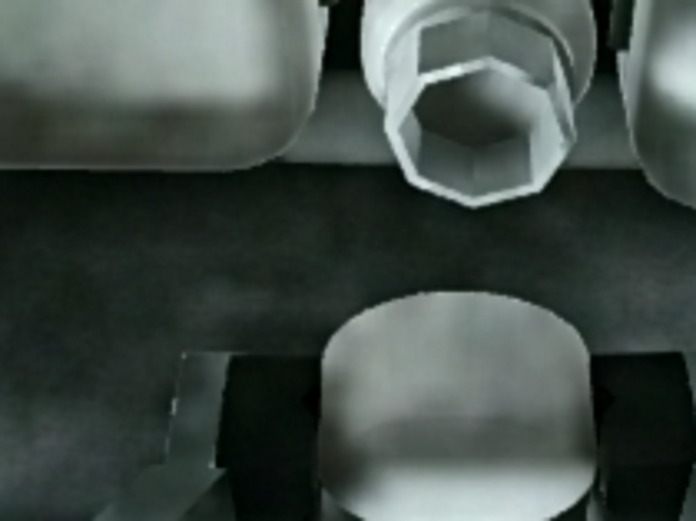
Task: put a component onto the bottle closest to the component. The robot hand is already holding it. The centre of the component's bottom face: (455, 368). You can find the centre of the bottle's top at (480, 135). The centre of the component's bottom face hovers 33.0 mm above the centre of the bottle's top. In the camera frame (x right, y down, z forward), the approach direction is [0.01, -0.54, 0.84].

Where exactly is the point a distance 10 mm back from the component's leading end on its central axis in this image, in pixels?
(456, 446)
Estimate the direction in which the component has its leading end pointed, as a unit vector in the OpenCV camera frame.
[-0.01, -0.65, 0.76]
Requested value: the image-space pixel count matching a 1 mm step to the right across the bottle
7.8
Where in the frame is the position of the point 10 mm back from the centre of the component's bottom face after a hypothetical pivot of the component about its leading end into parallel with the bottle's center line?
(455, 439)
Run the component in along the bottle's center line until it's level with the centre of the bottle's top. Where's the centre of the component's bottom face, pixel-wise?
(456, 178)
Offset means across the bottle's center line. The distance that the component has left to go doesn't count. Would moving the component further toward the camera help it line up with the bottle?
Yes
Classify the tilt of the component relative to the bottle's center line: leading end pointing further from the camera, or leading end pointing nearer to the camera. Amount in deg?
nearer, 8 degrees
